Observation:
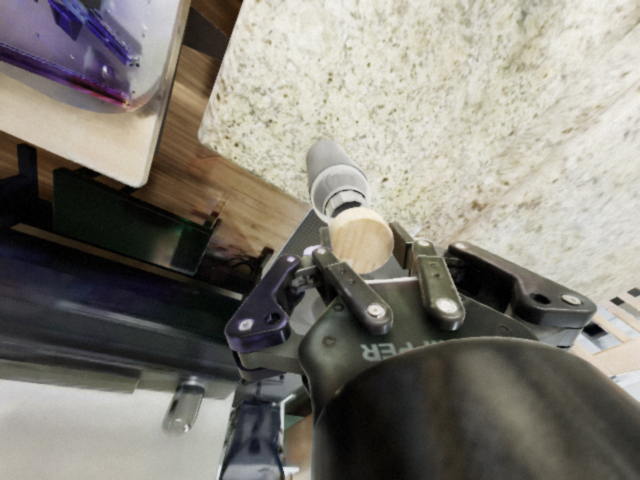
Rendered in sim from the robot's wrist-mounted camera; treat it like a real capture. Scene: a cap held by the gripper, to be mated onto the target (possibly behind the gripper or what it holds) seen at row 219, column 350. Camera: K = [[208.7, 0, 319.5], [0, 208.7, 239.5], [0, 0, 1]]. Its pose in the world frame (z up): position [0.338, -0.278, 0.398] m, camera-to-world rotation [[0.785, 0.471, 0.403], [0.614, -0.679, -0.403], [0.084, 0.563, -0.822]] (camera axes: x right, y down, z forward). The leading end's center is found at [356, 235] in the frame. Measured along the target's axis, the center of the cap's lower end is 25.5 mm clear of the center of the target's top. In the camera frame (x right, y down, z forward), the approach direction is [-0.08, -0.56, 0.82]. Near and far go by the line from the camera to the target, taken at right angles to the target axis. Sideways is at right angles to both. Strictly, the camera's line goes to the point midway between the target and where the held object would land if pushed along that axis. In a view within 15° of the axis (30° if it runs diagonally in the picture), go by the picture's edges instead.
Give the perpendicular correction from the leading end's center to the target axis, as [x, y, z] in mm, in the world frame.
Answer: [-0.3, 0.5, 0.0]
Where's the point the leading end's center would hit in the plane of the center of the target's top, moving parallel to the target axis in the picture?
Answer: [350, 220]
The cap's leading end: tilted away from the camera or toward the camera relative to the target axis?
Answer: away
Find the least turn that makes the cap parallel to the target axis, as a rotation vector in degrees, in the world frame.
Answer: [5, 8, 0]
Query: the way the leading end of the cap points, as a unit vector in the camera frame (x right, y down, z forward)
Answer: [-0.03, -0.43, 0.90]
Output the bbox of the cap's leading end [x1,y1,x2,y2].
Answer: [327, 207, 385, 260]
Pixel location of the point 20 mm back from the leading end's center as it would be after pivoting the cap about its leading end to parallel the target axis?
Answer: [362, 249]
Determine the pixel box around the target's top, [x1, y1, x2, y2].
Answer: [328, 199, 372, 238]
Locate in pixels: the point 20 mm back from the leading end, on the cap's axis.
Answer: [361, 245]
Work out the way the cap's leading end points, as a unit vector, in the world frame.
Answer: [0.14, -0.09, -0.99]
